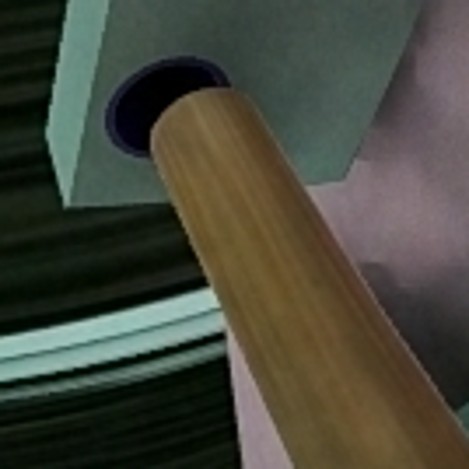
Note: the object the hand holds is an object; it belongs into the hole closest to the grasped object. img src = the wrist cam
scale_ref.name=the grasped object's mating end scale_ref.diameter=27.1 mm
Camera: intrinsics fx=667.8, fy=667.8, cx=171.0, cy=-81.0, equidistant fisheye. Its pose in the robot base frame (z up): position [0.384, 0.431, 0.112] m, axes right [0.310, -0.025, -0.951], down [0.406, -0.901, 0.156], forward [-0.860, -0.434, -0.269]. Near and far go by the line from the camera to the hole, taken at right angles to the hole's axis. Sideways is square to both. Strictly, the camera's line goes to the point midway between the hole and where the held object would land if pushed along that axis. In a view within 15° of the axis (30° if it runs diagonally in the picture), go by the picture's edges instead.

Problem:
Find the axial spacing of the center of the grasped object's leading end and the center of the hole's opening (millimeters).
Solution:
8.5
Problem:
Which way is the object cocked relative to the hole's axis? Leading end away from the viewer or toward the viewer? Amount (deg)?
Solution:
0.6 degrees away
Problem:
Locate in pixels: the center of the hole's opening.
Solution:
(169, 110)
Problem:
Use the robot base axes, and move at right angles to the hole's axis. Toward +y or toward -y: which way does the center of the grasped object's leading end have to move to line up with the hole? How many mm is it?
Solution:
0.1 mm +y
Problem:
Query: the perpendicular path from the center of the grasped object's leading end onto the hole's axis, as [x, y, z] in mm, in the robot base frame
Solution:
[0.0, 0.1, 5.5]
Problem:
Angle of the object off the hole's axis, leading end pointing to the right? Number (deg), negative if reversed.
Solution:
0.8
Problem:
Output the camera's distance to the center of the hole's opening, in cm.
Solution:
16.6 cm
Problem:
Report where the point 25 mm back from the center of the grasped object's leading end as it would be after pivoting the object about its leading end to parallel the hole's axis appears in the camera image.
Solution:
(243, 202)
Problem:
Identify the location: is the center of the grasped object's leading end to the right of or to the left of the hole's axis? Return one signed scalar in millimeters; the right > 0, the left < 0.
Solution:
5.1
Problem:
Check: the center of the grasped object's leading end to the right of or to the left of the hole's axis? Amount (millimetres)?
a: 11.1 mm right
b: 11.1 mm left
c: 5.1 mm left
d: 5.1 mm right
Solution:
d
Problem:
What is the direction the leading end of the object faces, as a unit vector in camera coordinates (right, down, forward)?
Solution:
[-0.29, -0.40, 0.87]
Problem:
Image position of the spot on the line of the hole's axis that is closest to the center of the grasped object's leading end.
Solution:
(180, 133)
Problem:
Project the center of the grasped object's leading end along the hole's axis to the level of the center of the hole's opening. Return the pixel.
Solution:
(190, 106)
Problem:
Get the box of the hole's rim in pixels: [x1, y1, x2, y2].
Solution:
[114, 64, 223, 152]
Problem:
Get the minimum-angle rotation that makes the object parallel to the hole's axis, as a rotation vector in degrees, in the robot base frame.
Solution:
[0, 1, 0]
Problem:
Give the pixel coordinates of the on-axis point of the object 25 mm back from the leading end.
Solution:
(241, 202)
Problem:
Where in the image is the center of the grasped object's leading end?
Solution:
(202, 128)
